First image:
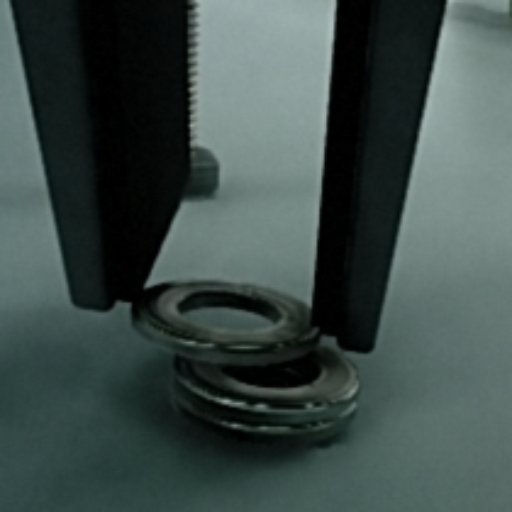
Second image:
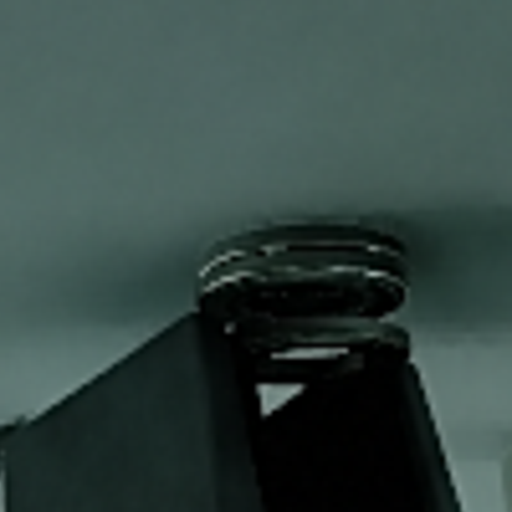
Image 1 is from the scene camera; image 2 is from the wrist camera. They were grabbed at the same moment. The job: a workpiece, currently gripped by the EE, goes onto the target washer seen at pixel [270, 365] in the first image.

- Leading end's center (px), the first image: [228, 327]
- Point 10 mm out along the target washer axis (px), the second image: [306, 411]
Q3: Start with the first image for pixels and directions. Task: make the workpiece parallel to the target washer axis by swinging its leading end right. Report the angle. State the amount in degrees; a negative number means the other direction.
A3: 0
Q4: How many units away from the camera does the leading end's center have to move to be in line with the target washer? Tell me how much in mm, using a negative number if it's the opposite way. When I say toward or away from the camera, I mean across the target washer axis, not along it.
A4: -4.5
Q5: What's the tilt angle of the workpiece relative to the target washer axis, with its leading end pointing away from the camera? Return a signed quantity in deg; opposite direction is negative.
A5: 0
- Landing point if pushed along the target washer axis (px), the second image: [308, 322]
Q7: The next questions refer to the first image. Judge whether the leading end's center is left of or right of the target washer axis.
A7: Left
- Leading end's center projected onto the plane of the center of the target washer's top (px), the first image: [228, 344]
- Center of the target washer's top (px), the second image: [302, 304]
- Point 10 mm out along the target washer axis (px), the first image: [276, 277]
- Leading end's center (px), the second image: [309, 343]
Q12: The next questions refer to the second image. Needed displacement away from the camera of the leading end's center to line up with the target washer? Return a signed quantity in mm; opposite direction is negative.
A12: -6.3
